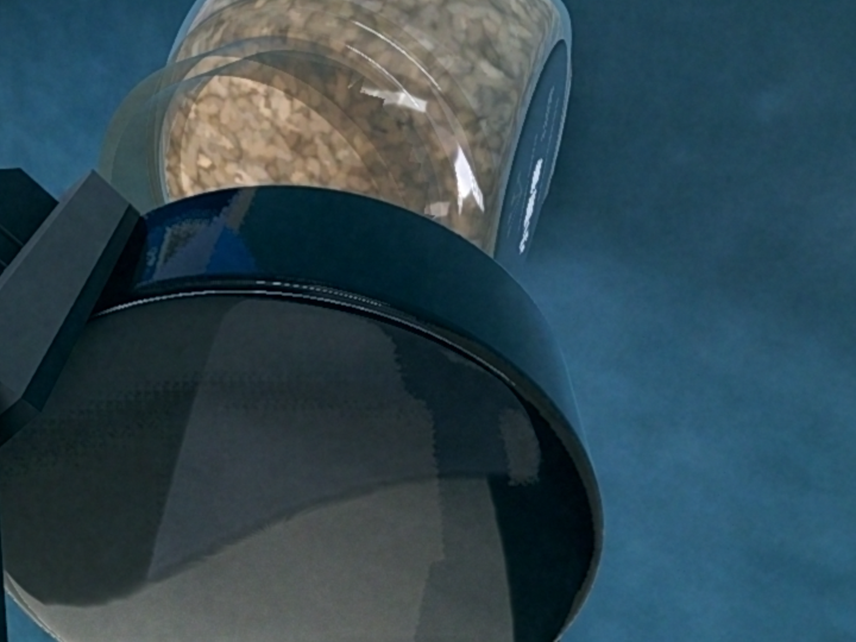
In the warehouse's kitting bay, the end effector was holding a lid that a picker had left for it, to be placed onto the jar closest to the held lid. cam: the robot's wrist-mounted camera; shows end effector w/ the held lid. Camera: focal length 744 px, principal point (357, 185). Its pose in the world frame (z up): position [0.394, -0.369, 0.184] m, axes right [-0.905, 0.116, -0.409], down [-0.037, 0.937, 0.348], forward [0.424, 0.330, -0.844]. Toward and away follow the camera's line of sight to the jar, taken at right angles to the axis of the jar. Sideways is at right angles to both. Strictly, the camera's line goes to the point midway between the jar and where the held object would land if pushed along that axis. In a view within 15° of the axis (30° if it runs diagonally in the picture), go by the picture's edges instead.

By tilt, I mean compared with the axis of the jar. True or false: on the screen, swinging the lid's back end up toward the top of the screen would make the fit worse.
False
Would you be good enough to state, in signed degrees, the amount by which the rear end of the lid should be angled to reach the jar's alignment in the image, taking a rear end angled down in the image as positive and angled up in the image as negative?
-19°
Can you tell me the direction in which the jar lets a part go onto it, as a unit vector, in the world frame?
[0.00, 0.00, -1.00]
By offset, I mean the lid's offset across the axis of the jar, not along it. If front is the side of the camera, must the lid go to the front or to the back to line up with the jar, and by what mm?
To the back, 11.0 mm.
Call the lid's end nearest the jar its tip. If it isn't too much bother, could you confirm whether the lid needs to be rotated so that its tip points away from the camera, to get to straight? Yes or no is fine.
No
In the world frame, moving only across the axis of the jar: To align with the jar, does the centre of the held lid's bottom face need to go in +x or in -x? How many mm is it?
+x, 24.1 mm
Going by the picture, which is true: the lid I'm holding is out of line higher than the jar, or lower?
lower
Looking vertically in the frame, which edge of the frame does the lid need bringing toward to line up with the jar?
The top edge
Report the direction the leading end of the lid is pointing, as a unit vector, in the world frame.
[0.33, -0.13, -0.93]
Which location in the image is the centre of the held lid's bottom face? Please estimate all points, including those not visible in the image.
(300, 416)
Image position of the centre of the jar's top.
(243, 239)
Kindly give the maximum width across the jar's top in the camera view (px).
370 px
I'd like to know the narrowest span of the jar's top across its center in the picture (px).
281 px
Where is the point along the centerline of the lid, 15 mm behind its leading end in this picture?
(281, 519)
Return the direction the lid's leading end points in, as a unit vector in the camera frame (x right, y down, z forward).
[0.07, -0.46, 0.89]
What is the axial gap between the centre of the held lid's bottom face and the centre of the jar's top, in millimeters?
27.4 mm
